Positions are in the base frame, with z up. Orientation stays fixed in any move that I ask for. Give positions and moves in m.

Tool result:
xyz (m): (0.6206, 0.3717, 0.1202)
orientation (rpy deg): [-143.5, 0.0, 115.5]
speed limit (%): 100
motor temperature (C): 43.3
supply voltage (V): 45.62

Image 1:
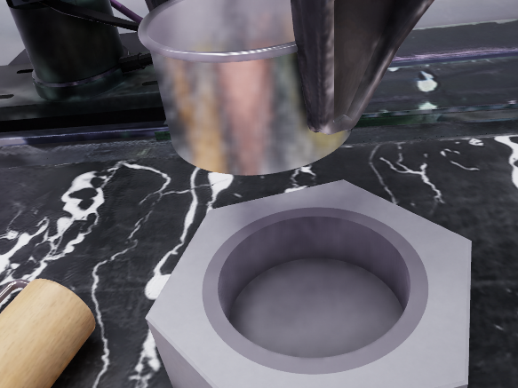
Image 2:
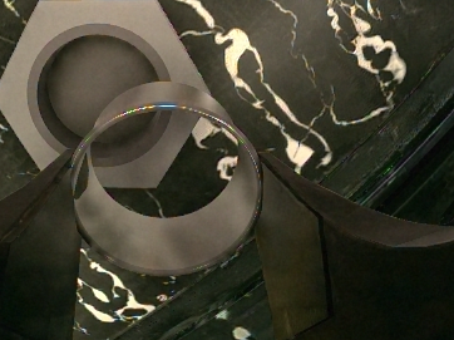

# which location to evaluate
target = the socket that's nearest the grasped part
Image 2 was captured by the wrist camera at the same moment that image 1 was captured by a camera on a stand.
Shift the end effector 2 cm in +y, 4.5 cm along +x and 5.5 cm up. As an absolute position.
(0.6656, 0.3917, 0.1752)
